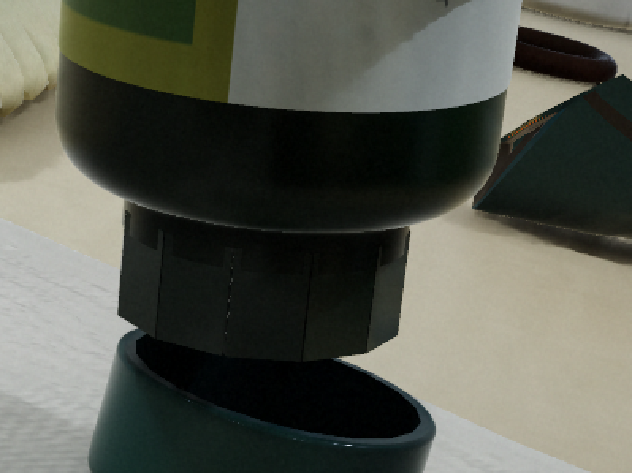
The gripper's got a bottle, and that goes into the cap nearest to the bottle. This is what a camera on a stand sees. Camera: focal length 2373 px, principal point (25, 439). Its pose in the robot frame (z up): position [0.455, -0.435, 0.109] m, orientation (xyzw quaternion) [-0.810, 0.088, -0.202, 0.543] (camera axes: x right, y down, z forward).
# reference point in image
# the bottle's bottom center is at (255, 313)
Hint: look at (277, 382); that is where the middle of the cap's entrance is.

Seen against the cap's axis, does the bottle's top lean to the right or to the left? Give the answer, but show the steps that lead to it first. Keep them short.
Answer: Bottom at (255, 313)
30 mm back along its center line: (281, 59)
If it were straight, that would be at (326, 64)
The difference has a component of 44.4 px to the left
At about 8.94 px/mm, that's 44.4 / 8.94 = 5.0 mm
Its top leans asin(5.0 / 30) = 10° that way, so its bottom points to the right
Answer: left
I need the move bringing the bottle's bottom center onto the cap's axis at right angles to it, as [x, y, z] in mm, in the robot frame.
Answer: [4.4, -1.7, 0.0]
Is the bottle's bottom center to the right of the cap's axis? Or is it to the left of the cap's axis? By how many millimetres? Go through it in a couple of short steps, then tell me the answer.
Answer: Bottom at (255, 313), cap at (277, 382)
Gap along the axis ≈ 7.6 mm
Pushed straight in, it lands at (238, 373)
Its miss has a component of 39.5 px to the left
Scale that way ≈ 8.53 px/mm
Offset = 39.5 / 8.53 = 4.6 mm
Answer: 4.6 mm left
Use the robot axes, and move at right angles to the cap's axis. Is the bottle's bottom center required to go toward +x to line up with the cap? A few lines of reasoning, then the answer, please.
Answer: Move to the right ≈ 4.6 mm, along [0.85, -0.53, 0.00]
Move further from the camera ≈ 0.9 mm, along [0.53, 0.85, 0.00]
x: 4.6 × 0.85 + 0.9 × 0.53 = 4.4 mm
Answer: yes
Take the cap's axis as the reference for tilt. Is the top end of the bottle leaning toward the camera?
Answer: Yes
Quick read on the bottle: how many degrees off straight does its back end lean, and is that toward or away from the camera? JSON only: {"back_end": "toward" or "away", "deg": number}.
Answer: {"back_end": "toward", "deg": 3}
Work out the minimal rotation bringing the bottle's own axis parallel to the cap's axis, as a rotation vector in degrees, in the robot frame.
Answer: [2, 10, 0]
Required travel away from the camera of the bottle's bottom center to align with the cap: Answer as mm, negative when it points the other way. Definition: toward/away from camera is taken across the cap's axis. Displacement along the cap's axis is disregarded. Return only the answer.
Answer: 0.9
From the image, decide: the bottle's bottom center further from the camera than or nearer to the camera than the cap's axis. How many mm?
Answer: 0.9 mm nearer
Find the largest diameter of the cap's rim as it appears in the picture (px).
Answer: 296
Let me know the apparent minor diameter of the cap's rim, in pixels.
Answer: 82
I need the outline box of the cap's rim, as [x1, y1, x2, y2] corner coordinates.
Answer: [135, 328, 421, 441]
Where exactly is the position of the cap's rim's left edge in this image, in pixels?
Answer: (135, 342)
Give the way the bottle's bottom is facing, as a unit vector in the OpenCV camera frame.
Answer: [-0.06, 0.93, 0.36]
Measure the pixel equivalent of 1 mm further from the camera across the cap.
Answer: 2.4
